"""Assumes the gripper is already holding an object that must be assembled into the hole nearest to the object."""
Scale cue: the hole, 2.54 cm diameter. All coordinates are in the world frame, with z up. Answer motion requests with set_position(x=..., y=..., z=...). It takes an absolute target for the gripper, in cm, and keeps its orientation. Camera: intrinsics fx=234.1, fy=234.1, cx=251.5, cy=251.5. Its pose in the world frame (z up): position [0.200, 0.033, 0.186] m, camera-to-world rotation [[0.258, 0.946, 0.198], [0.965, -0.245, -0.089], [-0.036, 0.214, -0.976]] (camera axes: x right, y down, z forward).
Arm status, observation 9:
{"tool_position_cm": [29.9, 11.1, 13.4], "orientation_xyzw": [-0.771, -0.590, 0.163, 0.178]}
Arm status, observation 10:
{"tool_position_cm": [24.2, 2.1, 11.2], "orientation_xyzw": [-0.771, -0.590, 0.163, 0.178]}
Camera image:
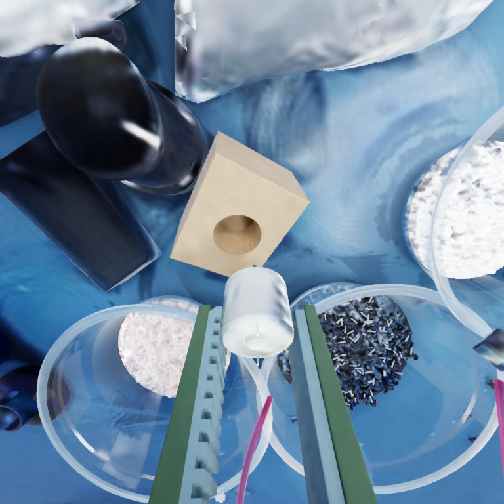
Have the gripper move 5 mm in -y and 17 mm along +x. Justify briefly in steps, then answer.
Now at [24.2, 2.1, 11.2]
Move by [1.7, -0.5, 0.0]
x: 24.2 + 1.7 = 25.9
y: 2.1 - 0.5 = 1.6
z: 11.2 + 0.0 = 11.2
So: set_position(x=25.9, y=1.6, z=11.2)

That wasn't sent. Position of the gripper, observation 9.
[29.9, 11.1, 13.4]
